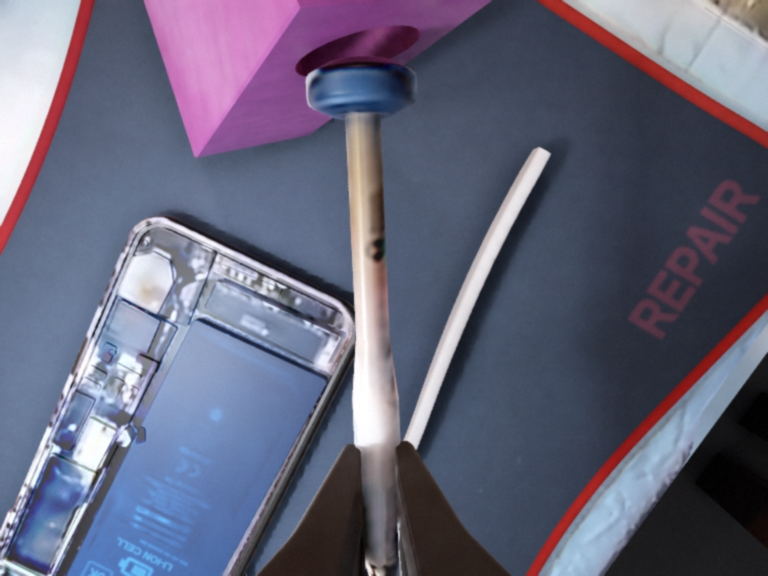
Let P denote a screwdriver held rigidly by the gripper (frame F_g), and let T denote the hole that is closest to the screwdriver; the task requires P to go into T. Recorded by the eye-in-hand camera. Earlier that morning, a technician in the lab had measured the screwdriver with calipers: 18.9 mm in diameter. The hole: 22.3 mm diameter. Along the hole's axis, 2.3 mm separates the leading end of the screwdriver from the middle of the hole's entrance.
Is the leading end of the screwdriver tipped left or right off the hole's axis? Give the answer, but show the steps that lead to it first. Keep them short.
Leading end at [360, 64]
50 mm back along its center line: [371, 347]
If it were straight, that would be at [434, 339]
The difference has a component of 63.5 px left
At about 5.38 px/mm, that's 63.5 / 5.38 = 11.8 mm
Its back end leans asin(11.8 / 50) = 14° that way, so its leading end points right
Answer: right
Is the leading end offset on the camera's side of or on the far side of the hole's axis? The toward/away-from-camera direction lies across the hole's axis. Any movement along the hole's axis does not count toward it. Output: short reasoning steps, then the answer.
Leading end at [360, 64], hole at [357, 53]
Gap along the axis ≈ 2.3 mm
Pushed straight in, it lands at [357, 51]
Its miss has a component of 2.6 px towards the camera
Scale that way ≈ 1.65 px/mm
Offset = 2.6 / 1.65 = 1.6 mm
Answer: camera's side
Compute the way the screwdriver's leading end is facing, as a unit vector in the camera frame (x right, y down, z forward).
[-0.03, -0.98, -0.17]
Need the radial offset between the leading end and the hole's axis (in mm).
1.6
